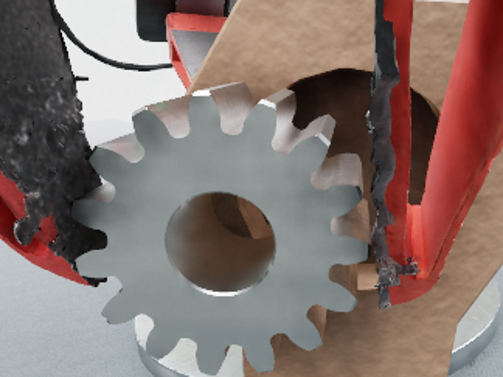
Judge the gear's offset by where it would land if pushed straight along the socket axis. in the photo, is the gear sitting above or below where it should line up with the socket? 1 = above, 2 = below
2

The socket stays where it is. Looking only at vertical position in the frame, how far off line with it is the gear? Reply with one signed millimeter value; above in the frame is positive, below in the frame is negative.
-1.8 mm

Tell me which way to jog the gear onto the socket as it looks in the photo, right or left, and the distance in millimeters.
Right, 18.1 millimeters

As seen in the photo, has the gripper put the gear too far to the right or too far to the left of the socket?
It has put it too far to the left.
